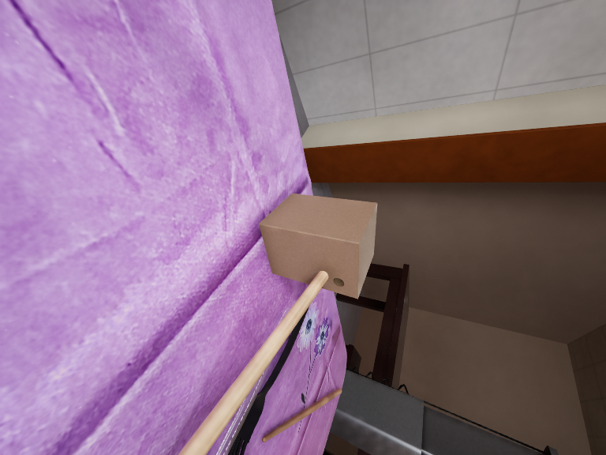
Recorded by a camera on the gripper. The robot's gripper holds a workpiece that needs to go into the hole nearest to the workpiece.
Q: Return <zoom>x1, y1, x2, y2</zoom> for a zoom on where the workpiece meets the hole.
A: <zoom>260, 230, 360, 330</zoom>
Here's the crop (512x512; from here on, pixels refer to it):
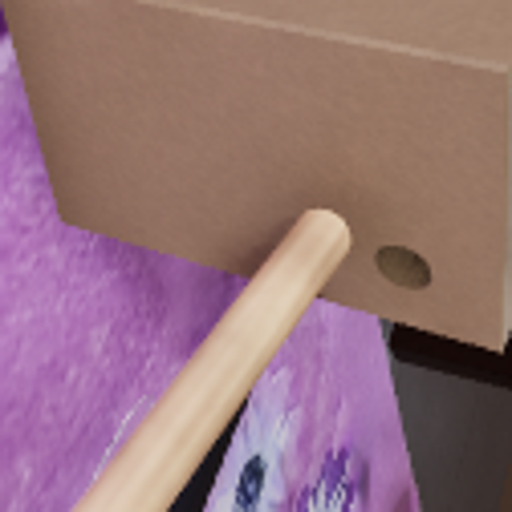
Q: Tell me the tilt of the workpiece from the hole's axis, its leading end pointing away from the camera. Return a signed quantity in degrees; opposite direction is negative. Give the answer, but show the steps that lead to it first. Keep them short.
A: If it were straight, the workpiece would be seen about 51° from end-on
It's seen about 44° from end-on
Its back end leans 51 - 44 = 7° nearer to the camera, so its leading end points further from the camera
=> +7
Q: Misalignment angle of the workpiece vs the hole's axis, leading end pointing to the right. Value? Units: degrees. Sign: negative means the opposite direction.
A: +5
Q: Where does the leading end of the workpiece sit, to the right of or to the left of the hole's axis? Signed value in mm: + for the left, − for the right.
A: +11.4
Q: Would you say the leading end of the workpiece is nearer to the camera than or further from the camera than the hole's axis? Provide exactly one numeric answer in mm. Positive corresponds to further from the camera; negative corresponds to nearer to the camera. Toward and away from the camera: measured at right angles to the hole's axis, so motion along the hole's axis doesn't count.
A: -4.6
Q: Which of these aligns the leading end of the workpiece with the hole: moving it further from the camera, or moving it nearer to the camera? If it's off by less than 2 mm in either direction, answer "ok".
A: further
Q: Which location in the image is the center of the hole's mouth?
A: (403, 267)
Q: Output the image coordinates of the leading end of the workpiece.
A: (327, 230)
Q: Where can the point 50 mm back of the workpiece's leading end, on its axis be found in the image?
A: (127, 501)
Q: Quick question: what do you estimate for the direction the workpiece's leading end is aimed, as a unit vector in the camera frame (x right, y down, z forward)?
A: [0.48, -0.40, 0.78]
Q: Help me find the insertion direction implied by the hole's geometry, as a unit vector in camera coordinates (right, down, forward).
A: [0.44, -0.54, 0.71]
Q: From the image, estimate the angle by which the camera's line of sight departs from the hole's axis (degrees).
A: 51°
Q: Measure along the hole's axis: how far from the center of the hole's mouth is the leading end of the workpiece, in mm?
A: 4.3 mm
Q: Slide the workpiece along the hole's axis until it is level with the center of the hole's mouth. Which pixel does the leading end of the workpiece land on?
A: (338, 208)
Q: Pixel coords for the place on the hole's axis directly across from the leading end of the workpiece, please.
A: (392, 289)
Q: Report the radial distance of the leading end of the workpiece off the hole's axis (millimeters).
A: 12.4 mm
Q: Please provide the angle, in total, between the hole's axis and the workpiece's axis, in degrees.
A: 9°
